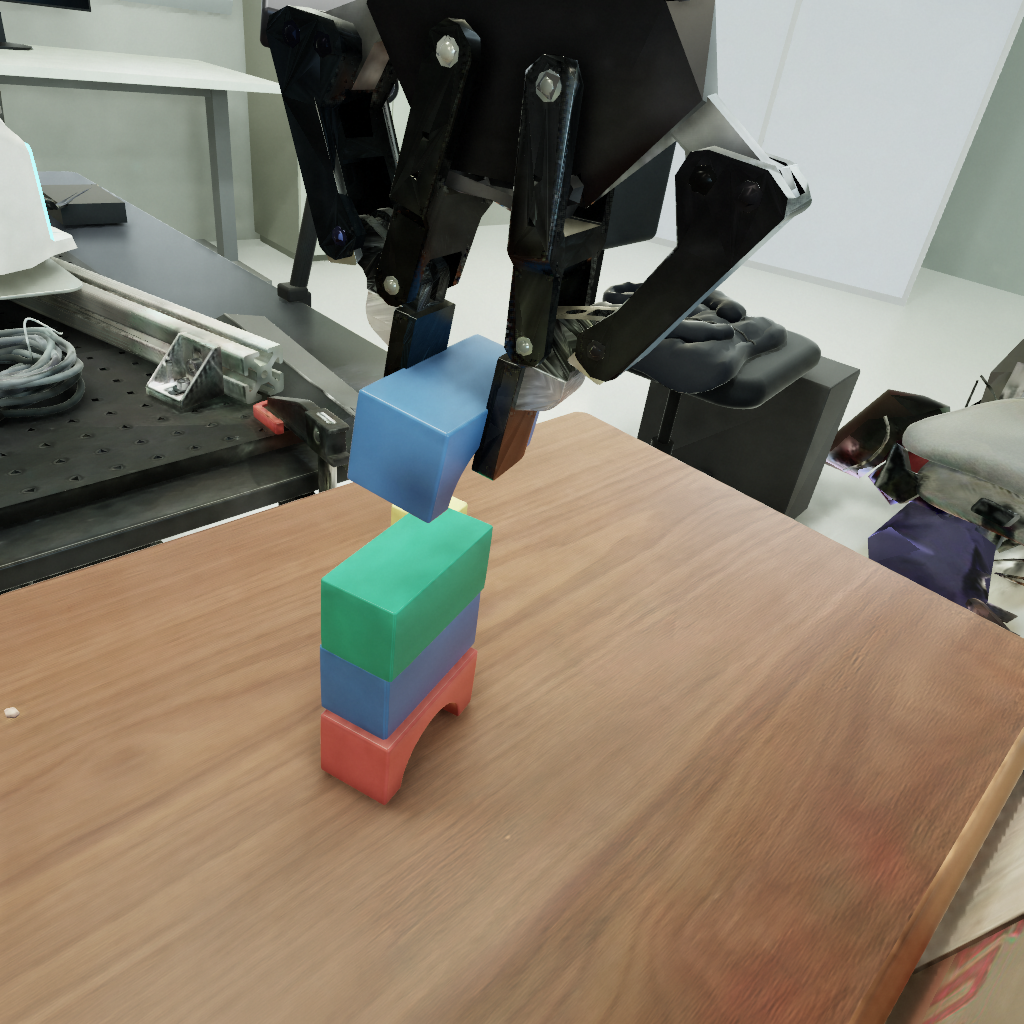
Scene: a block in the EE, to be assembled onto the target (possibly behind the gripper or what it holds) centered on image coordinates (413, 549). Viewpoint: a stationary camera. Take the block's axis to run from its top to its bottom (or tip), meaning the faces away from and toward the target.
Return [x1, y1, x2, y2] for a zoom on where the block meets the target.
[210, 230, 610, 630]
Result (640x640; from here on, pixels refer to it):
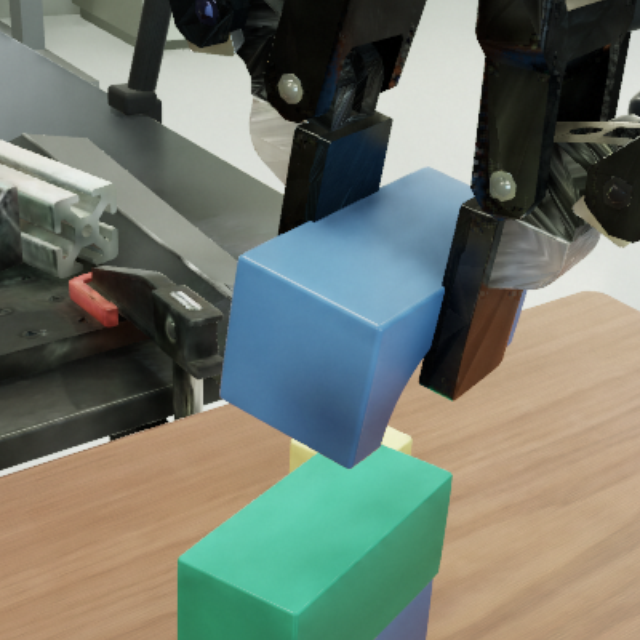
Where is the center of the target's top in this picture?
(325, 511)
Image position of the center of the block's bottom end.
(376, 370)
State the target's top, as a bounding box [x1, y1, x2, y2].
[172, 428, 456, 616]
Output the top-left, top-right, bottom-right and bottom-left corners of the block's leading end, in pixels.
(216, 398), (397, 288), (512, 345), (349, 473)
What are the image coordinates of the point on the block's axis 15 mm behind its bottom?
(390, 304)
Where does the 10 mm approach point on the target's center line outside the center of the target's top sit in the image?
(328, 471)
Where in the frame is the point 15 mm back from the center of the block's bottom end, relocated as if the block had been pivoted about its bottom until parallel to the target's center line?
(382, 299)
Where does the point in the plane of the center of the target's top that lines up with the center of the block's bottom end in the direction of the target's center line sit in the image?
(364, 505)
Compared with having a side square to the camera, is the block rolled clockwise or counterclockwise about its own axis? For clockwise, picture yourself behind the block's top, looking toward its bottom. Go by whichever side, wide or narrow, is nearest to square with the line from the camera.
clockwise
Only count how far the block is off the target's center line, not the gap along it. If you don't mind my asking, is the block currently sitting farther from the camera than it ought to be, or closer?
farther
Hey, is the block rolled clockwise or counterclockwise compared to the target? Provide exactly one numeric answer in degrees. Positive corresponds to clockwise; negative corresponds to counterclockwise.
1
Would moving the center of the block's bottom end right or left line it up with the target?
left
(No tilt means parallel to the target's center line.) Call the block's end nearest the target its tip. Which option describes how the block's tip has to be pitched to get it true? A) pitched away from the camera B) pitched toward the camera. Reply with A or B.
B
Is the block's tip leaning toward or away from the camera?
It's leaning away from the camera.
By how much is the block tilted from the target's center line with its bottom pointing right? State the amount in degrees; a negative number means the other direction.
-6
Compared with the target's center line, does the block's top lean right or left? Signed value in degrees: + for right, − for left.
6
